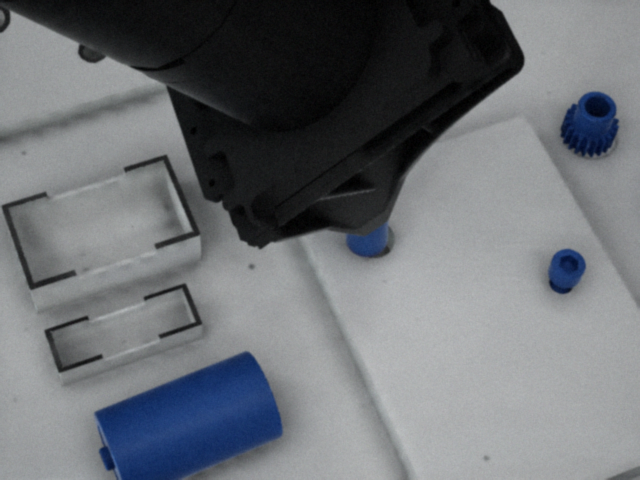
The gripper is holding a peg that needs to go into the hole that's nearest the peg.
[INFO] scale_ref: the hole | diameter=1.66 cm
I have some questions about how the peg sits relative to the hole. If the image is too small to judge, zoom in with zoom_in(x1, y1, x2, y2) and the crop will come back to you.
zoom_in(310, 210, 420, 320)
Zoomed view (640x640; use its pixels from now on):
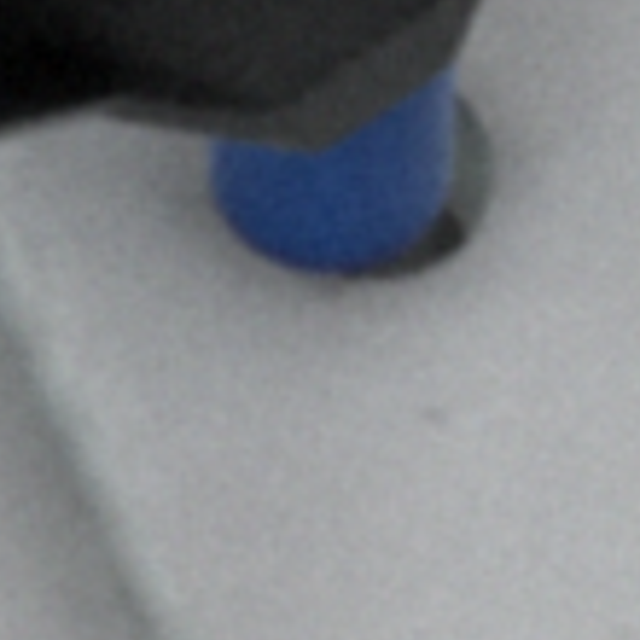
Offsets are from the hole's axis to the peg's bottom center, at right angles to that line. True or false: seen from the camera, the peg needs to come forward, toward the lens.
False
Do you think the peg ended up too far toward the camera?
Yes
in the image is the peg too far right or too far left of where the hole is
too far left
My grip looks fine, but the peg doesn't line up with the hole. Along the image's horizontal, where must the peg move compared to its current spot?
To the right of it.
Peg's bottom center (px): (329,170)
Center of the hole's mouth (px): (366,166)
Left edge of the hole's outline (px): (239,146)
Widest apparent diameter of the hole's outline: 256 px
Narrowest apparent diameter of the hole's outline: 218 px
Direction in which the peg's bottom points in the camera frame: [0.02, 0.49, 0.87]
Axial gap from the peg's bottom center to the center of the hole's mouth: 2.9 mm
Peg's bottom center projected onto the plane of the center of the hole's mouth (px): (326,192)
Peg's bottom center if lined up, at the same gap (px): (369,144)
